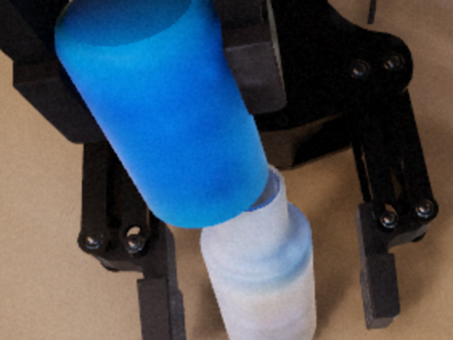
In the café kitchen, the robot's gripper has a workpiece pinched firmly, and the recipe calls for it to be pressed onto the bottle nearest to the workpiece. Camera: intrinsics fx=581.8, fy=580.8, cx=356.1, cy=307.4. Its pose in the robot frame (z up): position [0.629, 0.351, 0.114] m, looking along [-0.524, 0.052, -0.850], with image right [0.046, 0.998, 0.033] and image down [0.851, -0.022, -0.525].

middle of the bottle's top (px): (247, 186)
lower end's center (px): (206, 179)
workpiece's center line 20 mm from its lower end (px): (171, 99)
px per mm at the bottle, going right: 4.7
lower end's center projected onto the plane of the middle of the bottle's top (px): (209, 190)
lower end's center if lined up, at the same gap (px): (245, 174)
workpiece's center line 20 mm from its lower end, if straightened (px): (185, 98)
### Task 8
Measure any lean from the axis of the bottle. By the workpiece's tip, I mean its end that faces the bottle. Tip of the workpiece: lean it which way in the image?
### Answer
Left
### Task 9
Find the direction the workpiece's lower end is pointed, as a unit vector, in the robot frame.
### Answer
[0.00, 0.13, -0.99]
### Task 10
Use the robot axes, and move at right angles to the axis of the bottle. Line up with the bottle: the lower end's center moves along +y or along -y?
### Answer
+y
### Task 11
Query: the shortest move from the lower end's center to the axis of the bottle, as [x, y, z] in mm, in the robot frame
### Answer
[-1.1, 7.8, 0.0]
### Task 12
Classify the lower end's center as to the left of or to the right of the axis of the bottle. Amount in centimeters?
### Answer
left, 0.8 cm
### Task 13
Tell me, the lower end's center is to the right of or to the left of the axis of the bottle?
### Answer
left
